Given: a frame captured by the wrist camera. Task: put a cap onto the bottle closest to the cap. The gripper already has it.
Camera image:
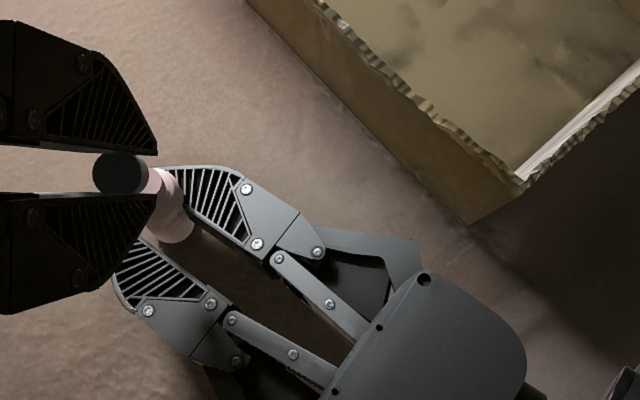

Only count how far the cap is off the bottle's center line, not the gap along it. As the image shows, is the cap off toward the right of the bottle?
No
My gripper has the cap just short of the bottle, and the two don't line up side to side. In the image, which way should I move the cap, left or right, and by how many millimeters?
Right, 3.6 mm
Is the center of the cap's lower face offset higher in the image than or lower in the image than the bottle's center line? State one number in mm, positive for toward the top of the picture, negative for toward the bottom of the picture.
-1.3
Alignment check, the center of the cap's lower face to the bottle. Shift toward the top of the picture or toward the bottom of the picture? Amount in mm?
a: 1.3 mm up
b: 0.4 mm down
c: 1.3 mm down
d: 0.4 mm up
a
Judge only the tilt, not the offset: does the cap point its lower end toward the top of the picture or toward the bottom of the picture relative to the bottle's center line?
up
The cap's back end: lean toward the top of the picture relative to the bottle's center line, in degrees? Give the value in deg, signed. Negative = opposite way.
-15
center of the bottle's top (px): (145, 182)
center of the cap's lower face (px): (126, 174)
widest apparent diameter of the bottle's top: 33 px
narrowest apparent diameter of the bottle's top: 30 px
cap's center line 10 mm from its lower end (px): (119, 174)
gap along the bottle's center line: 14.1 mm
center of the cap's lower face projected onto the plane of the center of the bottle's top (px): (135, 185)
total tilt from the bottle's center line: 15°
